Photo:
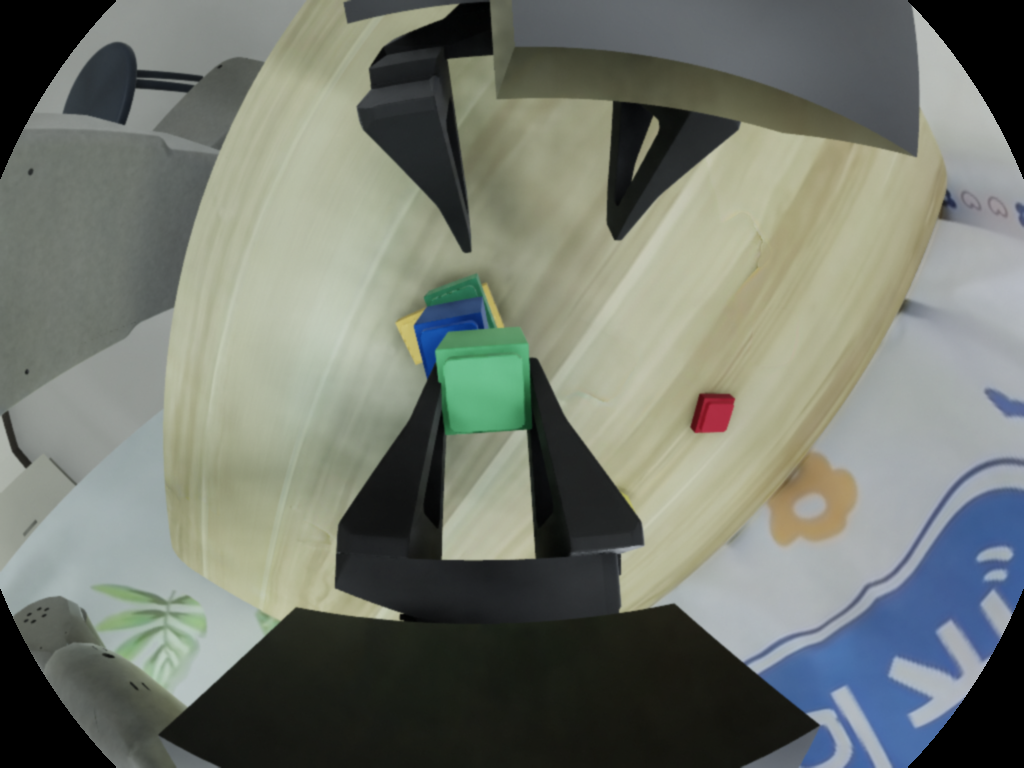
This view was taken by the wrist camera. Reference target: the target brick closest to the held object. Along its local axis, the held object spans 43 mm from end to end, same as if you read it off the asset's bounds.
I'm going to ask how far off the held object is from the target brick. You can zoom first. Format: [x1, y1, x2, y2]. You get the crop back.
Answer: [370, 230, 600, 460]
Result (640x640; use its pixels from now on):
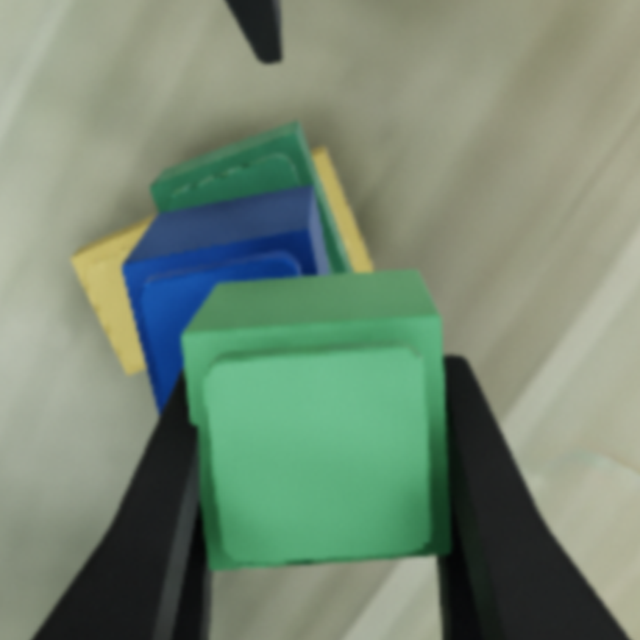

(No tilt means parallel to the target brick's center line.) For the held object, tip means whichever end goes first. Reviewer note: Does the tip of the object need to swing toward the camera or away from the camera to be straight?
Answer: The tip needs to swing 7° toward the camera.

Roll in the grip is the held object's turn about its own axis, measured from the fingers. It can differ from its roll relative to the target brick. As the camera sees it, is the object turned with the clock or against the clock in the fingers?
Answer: against

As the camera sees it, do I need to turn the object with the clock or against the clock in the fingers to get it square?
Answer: with

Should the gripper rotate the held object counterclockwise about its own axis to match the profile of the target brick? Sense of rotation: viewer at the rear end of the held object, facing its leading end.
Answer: yes

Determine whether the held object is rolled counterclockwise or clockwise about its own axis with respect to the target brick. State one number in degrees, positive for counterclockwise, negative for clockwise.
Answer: -6

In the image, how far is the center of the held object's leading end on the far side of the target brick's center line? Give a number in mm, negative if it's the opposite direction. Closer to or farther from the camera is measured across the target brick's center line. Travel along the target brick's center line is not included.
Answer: 1

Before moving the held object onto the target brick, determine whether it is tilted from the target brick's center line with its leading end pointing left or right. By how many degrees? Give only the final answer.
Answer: right, 1 deg

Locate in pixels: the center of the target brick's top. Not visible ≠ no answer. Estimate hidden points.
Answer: x=230, y=346

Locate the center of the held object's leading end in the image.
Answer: x=324, y=373

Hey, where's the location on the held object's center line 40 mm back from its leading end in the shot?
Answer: x=319, y=452

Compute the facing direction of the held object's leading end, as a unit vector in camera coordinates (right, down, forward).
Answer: [-0.05, -0.29, 0.95]

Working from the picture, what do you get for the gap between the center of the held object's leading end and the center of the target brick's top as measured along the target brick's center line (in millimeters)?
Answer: 5 mm

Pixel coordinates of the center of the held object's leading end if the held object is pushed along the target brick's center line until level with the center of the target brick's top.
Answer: x=324, y=362
